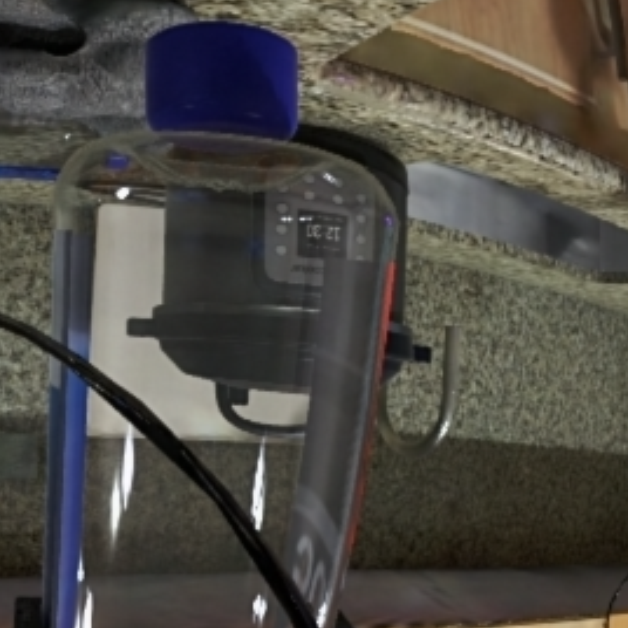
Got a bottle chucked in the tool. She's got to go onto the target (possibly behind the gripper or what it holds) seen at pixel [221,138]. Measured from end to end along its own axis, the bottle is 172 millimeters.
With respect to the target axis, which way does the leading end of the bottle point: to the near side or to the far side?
near side
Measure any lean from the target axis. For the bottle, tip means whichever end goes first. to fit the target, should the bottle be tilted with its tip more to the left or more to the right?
left
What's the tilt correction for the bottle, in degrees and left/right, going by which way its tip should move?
2° left
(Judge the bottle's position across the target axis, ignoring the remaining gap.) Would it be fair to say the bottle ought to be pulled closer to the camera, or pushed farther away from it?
pushed
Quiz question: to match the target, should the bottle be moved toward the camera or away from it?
Away from it
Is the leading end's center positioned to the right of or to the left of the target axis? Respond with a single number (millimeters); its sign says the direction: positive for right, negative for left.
0.4
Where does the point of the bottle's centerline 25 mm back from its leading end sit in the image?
(216, 277)
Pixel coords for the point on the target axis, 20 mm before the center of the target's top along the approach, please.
(220, 232)
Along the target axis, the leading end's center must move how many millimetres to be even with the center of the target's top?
5.2 mm
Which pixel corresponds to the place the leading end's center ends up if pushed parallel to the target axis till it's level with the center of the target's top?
(223, 126)
